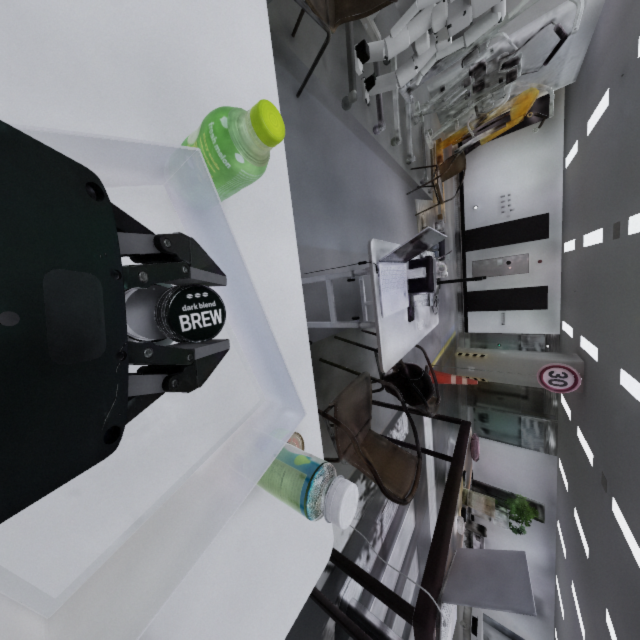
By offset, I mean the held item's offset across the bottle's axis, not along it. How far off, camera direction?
14.9 mm too far from the camera.
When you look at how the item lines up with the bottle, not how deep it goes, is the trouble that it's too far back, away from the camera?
Yes
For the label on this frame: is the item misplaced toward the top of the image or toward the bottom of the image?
Bottom
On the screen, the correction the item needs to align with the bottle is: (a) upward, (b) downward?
(a) upward
